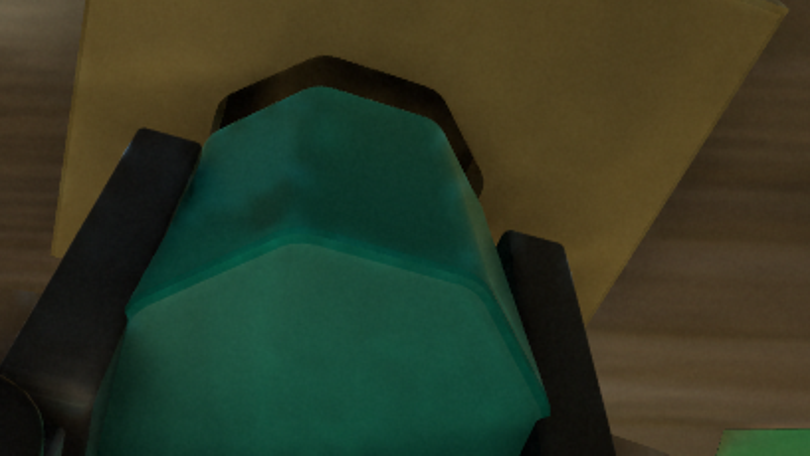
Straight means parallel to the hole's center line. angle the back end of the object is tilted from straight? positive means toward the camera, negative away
+8°
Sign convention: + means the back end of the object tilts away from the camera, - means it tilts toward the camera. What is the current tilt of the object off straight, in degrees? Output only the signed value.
-8
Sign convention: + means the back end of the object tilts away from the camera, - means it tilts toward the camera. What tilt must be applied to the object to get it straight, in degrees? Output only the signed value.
+8
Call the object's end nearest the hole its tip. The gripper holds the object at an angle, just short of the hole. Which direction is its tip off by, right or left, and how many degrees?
Left, 3 degrees
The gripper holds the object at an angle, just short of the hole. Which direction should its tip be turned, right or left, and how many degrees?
Right, 3 degrees
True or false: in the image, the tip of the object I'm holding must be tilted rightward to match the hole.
True
